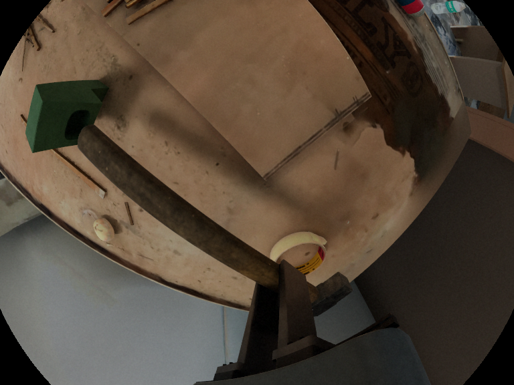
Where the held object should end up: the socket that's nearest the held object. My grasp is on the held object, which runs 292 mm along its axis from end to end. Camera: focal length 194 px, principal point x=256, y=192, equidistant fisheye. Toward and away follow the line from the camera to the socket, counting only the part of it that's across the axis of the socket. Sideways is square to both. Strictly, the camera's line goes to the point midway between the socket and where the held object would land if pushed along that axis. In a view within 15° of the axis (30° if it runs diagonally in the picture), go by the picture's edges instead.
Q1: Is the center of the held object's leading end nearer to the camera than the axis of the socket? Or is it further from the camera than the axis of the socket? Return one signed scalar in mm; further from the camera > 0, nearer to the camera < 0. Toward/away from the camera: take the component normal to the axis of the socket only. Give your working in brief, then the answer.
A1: Leading end at x=84, y=134, socket at x=77, y=125
Gap along the axis ≈ 12.2 mm
Pushed straight in, it lands at x=79, y=127
Its miss has a component of 2.7 px further from the camera
Scale that way ≈ 0.75 px/mm
Offset = 2.7 / 0.75 = 3.6 mm
Final answer: 3.6
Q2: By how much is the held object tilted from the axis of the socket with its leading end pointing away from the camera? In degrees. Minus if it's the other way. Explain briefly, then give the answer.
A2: If it were straight, the held object would be seen about 47° from end-on
It's seen about 54° from end-on
Its rear end leans 54 - 47 = 7° further from the camera, so its leading end points nearer to the camera
Final answer: -7
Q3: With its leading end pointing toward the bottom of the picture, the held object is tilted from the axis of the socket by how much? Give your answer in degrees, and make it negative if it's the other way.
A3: 8
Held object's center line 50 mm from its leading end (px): x=120, y=168
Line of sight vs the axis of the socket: 43°
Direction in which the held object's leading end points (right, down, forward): [-0.76, -0.60, -0.26]
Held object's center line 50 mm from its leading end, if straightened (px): x=112, y=172
